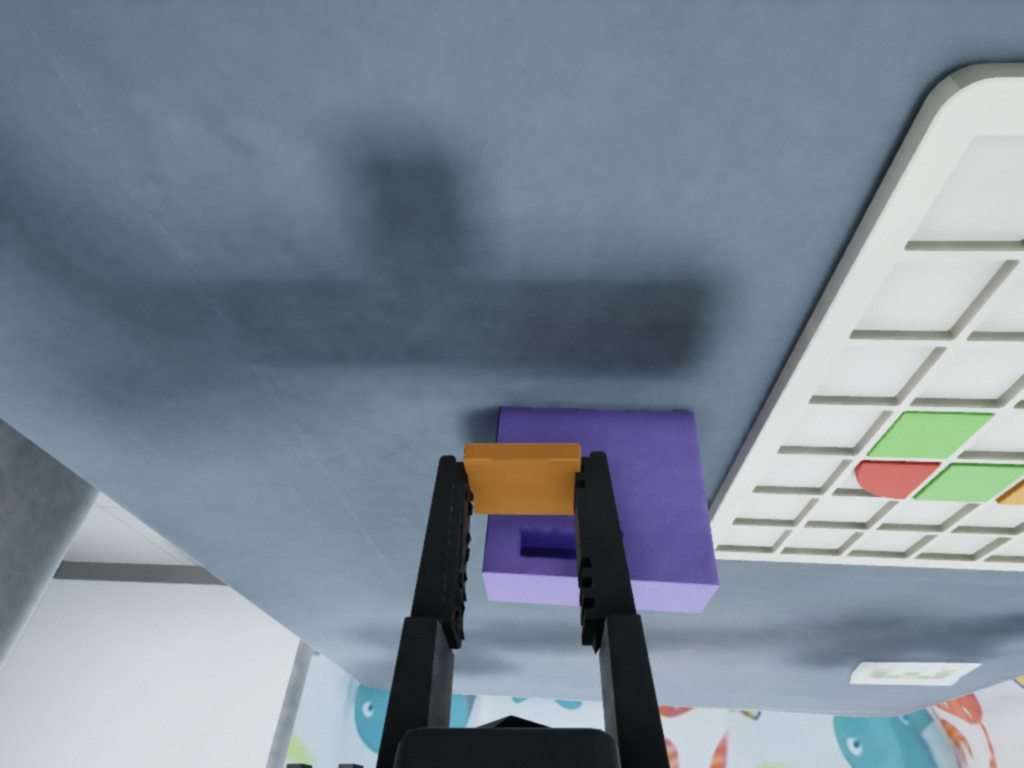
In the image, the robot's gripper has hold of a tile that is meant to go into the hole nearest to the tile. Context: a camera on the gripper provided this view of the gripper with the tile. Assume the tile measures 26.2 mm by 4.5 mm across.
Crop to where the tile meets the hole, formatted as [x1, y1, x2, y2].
[270, 280, 650, 660]
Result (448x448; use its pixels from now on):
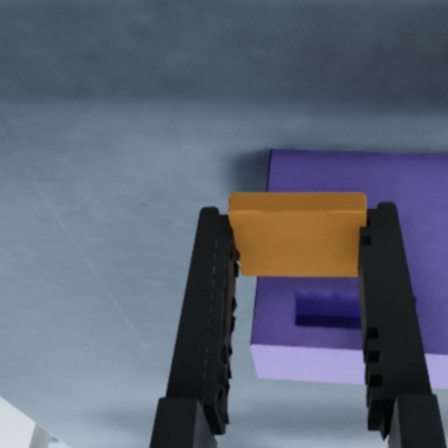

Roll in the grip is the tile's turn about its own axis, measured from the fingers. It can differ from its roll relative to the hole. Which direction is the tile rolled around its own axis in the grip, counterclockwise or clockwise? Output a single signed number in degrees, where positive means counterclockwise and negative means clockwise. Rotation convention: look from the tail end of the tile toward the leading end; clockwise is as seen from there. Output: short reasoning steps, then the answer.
Across its leading end, its midline runs from (242, 267) to (362, 268)
Square in the fingers, that would run from (242, 268) to (362, 266)
So it's rolled about 2° clockwise
Answer: -2

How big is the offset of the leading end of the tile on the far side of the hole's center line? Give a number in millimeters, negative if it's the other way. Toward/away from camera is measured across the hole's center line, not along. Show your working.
Leading end at (302, 267), hole at (354, 310)
Gap along the axis ≈ 26.2 mm
Pushed straight in, it lands at (305, 314)
Its miss has a component of 5.6 px to the near side
Scale that way ≈ 3.86 px/mm
Offset = 5.6 / 3.86 = 1.5 mm
Answer: -1.5

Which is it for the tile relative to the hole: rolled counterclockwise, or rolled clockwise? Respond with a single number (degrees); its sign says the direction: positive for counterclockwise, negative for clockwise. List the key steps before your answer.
Across its leading end, its midline runs from (242, 267) to (362, 268)
Matched to the hole, that would run from (242, 265) to (362, 270)
So it's rolled about 2° counterclockwise
Answer: +2

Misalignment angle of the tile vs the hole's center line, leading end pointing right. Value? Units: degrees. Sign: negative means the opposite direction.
+1

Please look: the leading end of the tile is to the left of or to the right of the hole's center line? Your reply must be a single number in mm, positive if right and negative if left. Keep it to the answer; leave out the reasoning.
-12.3
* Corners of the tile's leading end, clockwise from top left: (243, 258), (362, 258), (362, 277), (241, 276)
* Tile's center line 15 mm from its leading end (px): (299, 232)
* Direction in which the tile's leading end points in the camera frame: [0.06, 0.64, 0.77]
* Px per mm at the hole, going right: 4.0
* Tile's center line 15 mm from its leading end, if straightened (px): (300, 234)
